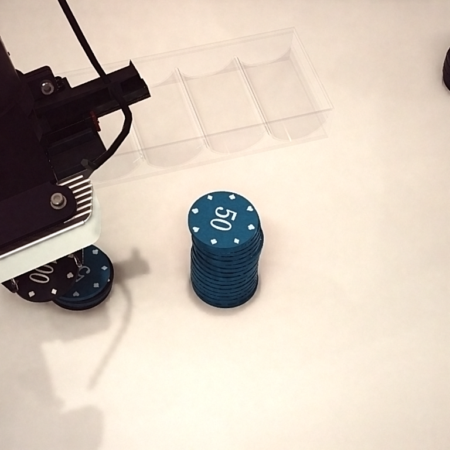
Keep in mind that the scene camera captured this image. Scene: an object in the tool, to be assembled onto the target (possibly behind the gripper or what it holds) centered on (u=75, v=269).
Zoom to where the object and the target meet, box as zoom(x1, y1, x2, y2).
zoom(0, 200, 200, 400)
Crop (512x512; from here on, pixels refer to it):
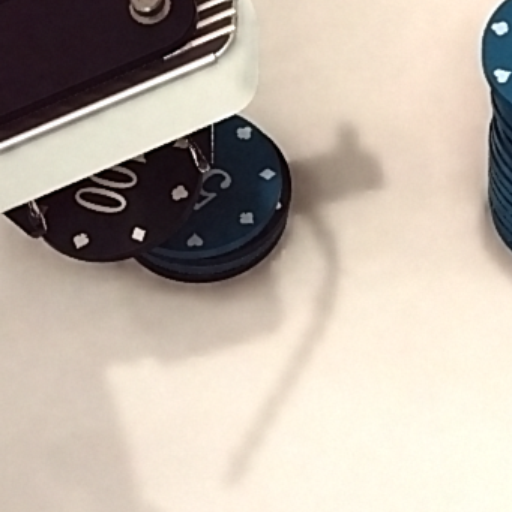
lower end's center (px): [114, 183]
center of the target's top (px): [193, 177]
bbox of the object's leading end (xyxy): [26, 106, 203, 262]
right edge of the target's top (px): [281, 166]
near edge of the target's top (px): [204, 251]
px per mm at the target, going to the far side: 3.8
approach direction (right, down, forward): [-0.04, 0.58, 0.81]

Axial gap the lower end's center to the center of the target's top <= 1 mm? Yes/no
no
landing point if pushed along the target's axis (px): [121, 226]

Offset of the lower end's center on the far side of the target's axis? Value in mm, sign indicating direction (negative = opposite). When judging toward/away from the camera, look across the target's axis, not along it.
-10.1

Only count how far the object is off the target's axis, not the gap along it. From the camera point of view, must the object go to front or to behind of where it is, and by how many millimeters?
To behind, 10.1 mm
